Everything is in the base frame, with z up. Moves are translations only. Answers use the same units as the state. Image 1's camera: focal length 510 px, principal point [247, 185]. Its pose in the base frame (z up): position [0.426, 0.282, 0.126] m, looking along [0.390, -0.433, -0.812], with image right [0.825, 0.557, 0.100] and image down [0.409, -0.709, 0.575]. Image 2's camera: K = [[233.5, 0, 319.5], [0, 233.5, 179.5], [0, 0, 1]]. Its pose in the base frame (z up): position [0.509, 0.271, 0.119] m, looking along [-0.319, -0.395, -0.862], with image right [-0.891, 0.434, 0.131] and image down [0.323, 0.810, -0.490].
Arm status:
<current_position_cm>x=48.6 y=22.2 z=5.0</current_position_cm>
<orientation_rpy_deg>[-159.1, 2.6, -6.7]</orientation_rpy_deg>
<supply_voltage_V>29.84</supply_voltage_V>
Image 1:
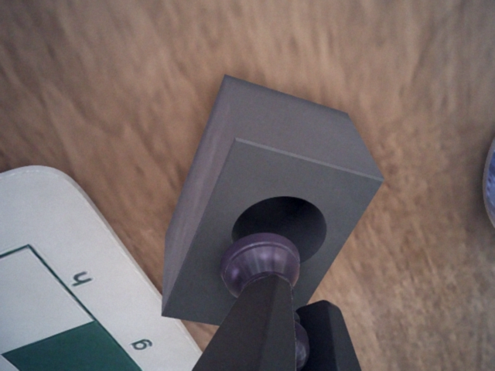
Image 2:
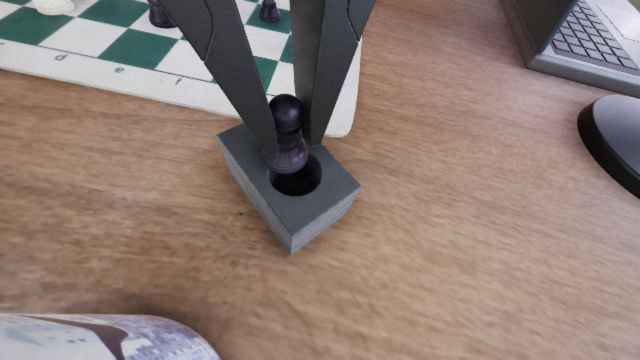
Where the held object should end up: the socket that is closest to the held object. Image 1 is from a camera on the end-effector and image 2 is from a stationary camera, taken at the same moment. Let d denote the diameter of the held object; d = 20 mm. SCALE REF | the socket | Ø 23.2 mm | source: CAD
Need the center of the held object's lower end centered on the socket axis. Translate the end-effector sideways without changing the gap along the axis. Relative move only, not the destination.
x=-0.1 y=1.0 z=0.0
